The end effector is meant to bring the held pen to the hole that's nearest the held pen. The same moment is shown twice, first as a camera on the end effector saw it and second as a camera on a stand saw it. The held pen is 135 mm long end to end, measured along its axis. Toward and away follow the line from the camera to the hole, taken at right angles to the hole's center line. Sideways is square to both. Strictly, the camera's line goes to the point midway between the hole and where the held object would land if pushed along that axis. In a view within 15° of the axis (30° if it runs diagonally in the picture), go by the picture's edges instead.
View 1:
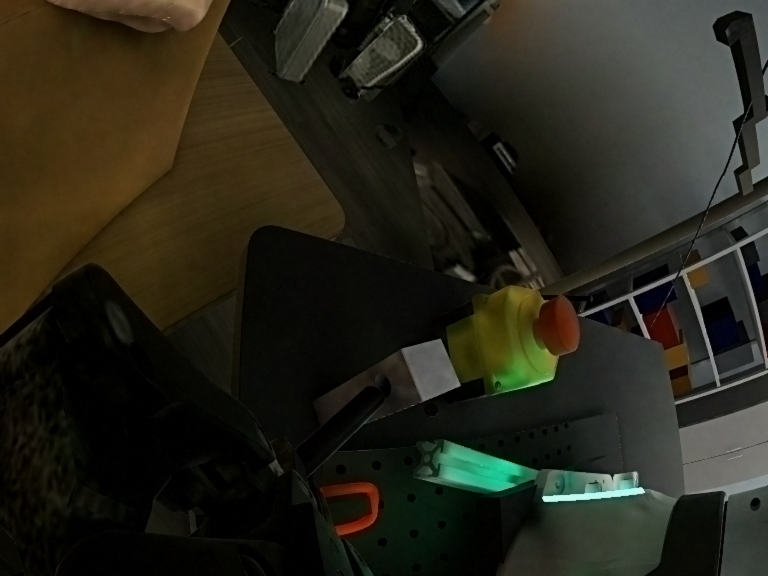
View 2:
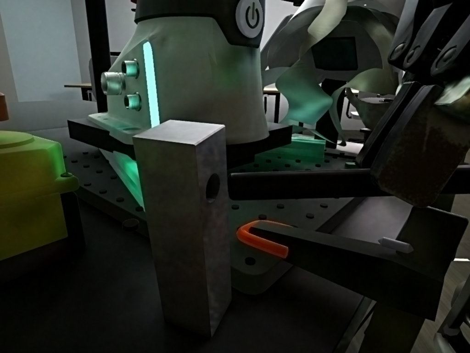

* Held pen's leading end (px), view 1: (376,393)
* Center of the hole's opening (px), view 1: (382,386)
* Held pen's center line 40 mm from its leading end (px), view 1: (316,450)
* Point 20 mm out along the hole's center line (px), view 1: (346,397)
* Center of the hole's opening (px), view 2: (213,187)
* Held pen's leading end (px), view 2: (227,187)
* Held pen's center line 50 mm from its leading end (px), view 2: (360,182)
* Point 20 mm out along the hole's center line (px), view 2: (263,196)
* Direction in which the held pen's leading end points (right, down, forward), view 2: [-1.00, 0.04, 0.05]
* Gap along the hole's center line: 5.1 mm
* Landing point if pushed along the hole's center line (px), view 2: (215,184)
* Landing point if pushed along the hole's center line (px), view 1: (384,391)
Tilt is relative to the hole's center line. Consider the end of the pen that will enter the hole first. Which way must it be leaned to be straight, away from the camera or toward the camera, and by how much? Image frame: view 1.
Toward the camera, 3.9°
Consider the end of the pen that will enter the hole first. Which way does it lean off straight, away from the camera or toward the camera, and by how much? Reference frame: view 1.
Away from the camera, 3.9°
